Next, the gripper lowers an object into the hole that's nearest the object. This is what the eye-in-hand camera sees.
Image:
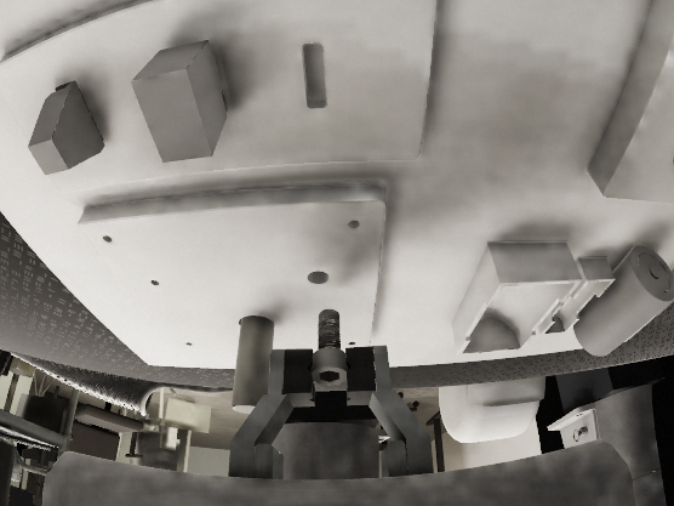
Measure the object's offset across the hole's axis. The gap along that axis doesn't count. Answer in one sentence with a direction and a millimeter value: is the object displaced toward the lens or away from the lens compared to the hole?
It is displaced 10.8 mm away from the lens.
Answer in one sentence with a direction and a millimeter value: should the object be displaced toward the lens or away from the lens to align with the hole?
It should be displaced 10.8 mm toward the lens.
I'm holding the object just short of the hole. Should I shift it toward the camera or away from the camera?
I should shift it toward the camera.
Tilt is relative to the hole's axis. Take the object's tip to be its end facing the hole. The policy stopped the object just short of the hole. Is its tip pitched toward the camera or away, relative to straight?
Its tip is pitched away from the camera.
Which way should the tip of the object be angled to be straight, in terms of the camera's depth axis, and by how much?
Toward the camera, 12°
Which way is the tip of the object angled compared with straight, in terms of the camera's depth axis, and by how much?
Away from the camera, 12°
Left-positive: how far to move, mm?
4.1 mm
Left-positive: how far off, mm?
-4.1 mm
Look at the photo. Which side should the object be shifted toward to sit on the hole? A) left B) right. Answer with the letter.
A
